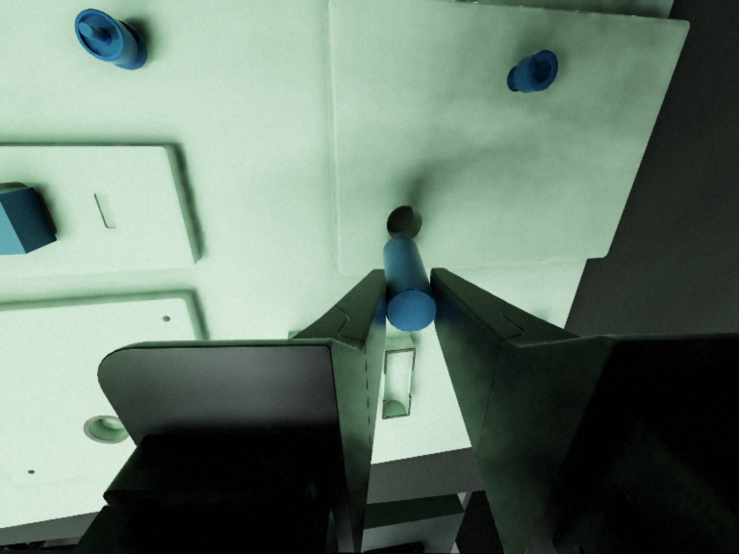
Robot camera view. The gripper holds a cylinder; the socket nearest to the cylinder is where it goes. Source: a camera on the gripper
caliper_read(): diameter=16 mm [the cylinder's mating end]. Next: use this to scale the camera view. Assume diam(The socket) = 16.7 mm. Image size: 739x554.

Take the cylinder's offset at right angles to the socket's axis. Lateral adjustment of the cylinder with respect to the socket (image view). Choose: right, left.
Right
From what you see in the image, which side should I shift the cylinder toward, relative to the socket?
The right
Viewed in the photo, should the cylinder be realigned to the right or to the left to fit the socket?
Right
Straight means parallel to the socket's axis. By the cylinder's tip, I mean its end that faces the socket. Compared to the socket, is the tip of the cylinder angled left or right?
Right.
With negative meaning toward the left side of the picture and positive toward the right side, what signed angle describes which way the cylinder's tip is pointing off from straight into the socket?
+12°
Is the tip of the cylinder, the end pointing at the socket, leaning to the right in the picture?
Yes
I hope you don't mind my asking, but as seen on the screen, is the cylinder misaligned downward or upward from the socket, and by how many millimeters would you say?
Downward, 11 mm
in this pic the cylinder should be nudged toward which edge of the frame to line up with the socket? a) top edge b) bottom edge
a
